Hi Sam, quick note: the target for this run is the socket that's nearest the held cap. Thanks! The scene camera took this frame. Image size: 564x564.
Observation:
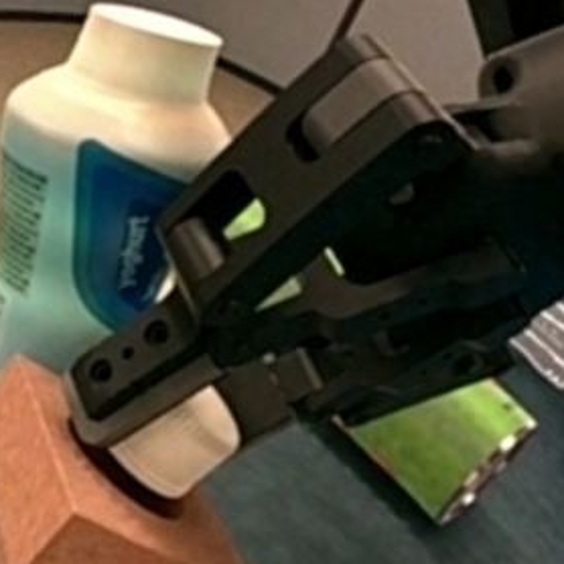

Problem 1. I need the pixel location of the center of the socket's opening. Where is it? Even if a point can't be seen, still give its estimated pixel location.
x=127, y=464

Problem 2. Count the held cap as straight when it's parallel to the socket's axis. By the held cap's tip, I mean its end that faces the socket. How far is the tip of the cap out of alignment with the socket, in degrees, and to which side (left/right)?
7 degrees, left

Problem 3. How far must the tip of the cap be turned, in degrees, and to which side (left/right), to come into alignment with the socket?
7 degrees, right

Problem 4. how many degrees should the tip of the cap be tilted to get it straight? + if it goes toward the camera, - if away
+4°

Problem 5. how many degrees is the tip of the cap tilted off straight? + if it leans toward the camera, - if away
-4°

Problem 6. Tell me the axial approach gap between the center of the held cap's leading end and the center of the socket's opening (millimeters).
6

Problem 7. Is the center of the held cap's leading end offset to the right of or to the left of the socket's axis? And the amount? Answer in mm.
4 mm left

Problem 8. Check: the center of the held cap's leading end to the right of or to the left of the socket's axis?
left

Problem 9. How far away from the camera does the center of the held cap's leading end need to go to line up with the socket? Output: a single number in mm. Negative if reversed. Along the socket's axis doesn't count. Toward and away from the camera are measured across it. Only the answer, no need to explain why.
-2

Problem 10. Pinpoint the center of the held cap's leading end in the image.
x=134, y=437

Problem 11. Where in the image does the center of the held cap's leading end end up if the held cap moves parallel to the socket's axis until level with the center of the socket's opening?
x=119, y=453

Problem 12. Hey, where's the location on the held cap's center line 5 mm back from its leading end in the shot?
x=147, y=426

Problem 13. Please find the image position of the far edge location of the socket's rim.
x=141, y=449

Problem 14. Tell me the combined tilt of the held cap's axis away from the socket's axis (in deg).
8
